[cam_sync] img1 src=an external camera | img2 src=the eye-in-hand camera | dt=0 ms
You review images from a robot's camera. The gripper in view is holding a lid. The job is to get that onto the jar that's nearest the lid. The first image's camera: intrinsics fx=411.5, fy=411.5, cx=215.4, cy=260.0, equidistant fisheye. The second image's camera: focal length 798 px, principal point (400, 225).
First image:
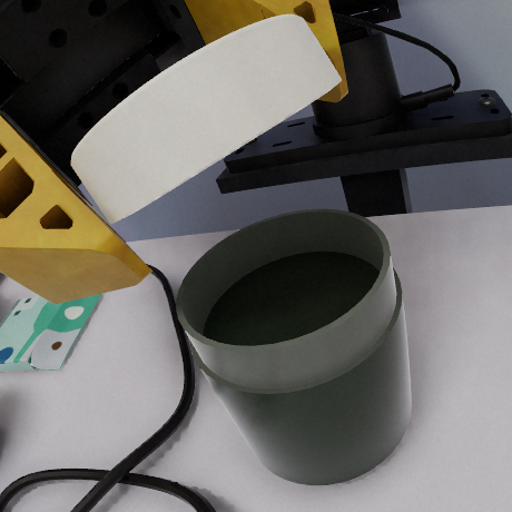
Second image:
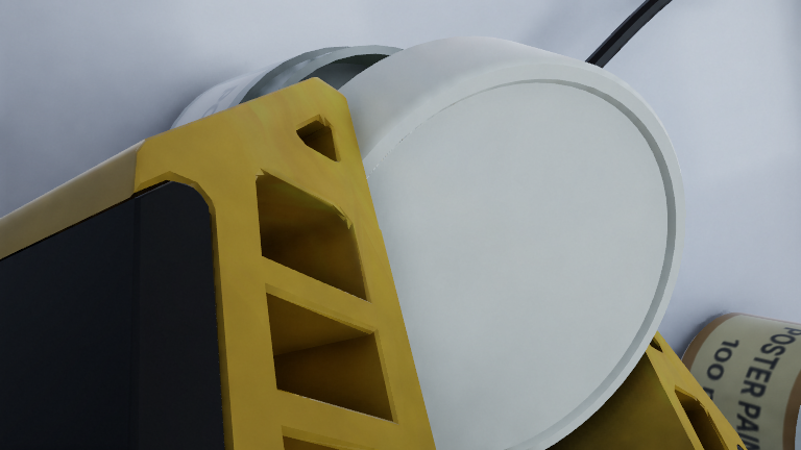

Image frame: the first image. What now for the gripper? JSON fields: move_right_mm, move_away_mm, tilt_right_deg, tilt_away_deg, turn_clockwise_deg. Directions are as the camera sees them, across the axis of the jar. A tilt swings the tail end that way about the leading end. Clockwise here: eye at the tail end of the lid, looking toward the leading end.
{"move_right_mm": 1.7, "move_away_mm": -6.6, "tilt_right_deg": 11, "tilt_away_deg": -13, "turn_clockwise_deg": 0}
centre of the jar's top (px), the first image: (278, 267)
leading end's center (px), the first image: (224, 149)
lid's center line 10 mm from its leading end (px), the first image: (198, 108)
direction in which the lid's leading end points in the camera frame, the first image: [0.54, 0.81, 0.25]
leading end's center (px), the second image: (451, 242)
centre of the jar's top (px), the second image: (382, 194)
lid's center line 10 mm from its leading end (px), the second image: (490, 271)
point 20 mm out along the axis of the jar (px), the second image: (447, 197)
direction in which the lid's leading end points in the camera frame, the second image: [-0.43, -0.34, 0.83]
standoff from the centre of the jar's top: 26.6 mm
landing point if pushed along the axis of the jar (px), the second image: (363, 230)
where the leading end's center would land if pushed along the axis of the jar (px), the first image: (265, 255)
